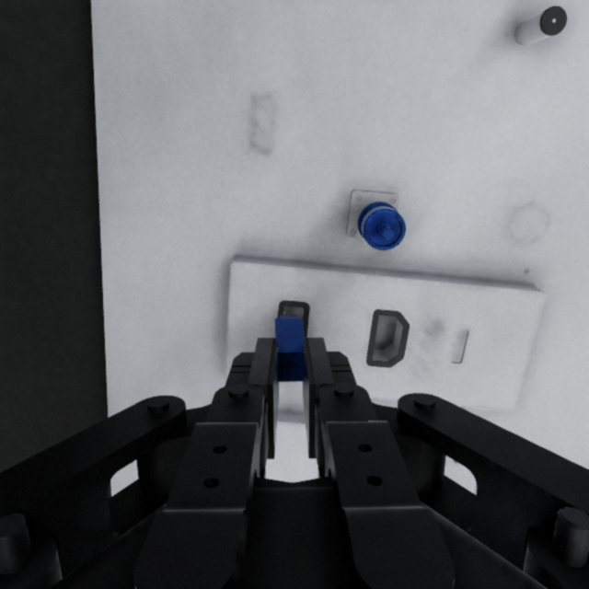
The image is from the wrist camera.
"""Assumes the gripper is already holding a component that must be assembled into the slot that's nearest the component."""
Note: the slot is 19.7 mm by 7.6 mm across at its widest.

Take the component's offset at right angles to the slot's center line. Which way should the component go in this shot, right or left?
It should go right.
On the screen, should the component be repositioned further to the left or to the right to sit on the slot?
It should be repositioned further to the right.
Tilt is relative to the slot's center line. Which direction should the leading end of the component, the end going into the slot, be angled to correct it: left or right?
right
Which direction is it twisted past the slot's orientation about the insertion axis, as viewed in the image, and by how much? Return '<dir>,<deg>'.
counterclockwise,6
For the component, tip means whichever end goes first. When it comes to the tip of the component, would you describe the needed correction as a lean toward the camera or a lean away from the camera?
Toward
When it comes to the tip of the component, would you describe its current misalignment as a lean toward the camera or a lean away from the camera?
Away
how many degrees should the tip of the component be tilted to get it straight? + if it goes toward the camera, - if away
+4°
